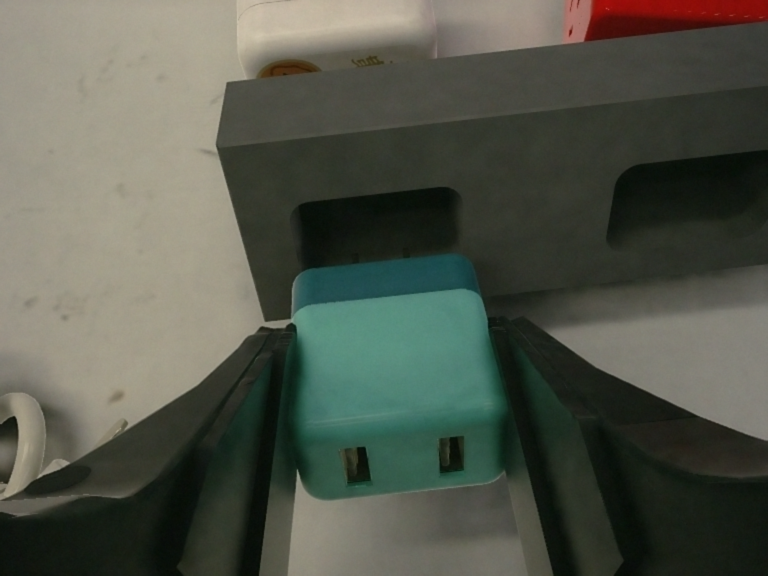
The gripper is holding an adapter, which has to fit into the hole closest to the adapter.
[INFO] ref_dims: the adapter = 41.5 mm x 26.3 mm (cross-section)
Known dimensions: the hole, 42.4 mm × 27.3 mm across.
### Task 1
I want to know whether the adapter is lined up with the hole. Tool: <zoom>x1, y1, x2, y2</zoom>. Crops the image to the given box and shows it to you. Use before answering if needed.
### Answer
<zoom>70, 100, 520, 550</zoom>
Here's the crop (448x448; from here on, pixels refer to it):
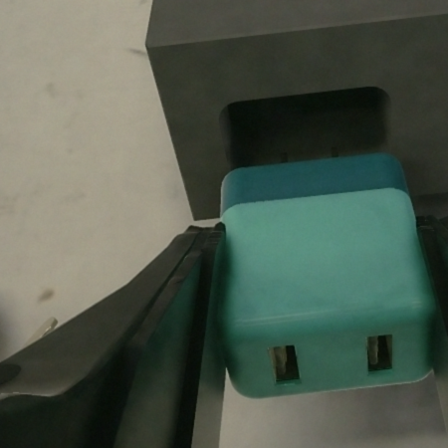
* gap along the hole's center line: 0.16 cm
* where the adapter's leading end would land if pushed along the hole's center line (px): (308, 151)
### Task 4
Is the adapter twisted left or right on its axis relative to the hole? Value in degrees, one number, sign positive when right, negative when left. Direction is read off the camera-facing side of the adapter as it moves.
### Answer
0
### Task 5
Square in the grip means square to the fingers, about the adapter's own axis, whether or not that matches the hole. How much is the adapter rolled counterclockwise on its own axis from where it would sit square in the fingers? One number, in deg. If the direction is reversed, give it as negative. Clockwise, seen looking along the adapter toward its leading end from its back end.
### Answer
+2
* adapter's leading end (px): (309, 155)
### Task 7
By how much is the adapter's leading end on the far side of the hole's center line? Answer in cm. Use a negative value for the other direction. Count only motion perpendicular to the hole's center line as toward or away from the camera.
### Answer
+0.42
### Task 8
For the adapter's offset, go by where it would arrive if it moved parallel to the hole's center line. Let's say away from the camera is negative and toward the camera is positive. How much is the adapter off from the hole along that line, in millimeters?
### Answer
-4.2 mm
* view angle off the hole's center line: 39°
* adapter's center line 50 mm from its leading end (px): (326, 311)
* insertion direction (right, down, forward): [-0.08, -0.67, 0.74]
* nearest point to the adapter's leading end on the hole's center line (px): (308, 142)
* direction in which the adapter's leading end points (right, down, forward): [-0.07, -0.67, 0.74]
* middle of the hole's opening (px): (307, 138)
